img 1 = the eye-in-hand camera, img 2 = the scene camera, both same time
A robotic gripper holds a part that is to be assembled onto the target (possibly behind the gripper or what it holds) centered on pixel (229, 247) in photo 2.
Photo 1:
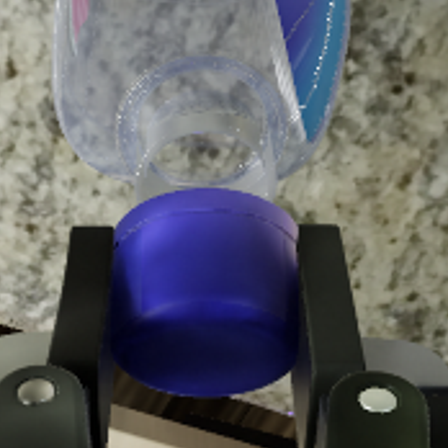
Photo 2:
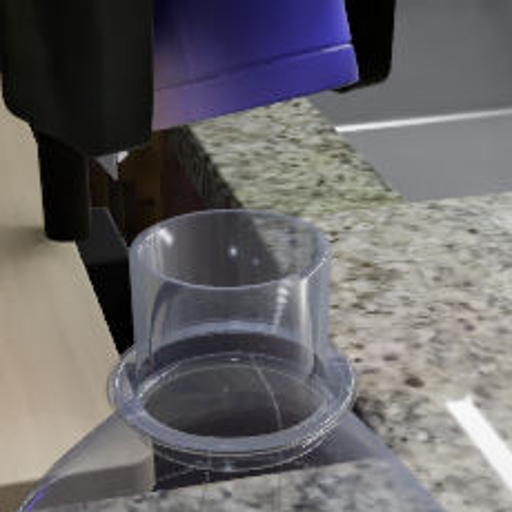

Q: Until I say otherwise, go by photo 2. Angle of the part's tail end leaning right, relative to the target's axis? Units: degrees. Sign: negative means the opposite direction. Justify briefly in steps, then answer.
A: Leading end at (229, 111)
10 mm back along its center line: (211, 24)
If it were straight, that would be at (228, 24)
The difference has a component of 17.5 px left
At about 8.73 px/mm, that's 17.5 / 8.73 = 2.0 mm
Its tail end leans asin(2.0 / 10) = 12° that way, so its leading end points right
Final answer: -12

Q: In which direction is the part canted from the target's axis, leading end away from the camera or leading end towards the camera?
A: Towards

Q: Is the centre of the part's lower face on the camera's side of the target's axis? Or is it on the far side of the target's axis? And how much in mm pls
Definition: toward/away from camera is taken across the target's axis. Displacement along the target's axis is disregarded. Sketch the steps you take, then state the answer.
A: Photo 2: leading end at (229, 111), target at (229, 247)
Photo 1: leading end at (205, 244), target at (205, 186)
Let g be the gap along the axis, d the offset away from photo 2's camera, and s the offset to the right in photo 2
s ≈ 0.2 mm
In photo 2 it looks 16.0 mm out along the axis: 0.91 g + 0.41 d = 16.0
In photo 1 it looks -0.3 mm across the axis (right is positive): -0.65 d - 0.76 s = -0.3
Solving: g = 17.5 mm, d = 0.2 mm
Final answer: Far side, 0.2 mm
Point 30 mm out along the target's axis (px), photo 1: (210, 290)
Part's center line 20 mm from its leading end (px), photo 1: (206, 352)
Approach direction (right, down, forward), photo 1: [0.03, -0.60, 0.80]
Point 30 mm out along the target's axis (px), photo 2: (226, 2)
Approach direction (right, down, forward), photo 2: [0.03, 0.85, 0.52]
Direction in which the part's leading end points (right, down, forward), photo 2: [0.22, 0.95, 0.24]
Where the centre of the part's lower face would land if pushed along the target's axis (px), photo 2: (230, 246)
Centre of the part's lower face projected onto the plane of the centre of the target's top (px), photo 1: (203, 187)

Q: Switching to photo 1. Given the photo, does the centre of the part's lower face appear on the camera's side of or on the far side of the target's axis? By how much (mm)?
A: Far side, 0.1 mm

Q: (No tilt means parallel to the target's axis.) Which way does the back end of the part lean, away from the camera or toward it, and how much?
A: Away from the camera, 20 degrees.

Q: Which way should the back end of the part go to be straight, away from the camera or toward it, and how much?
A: Toward the camera, 20 degrees.
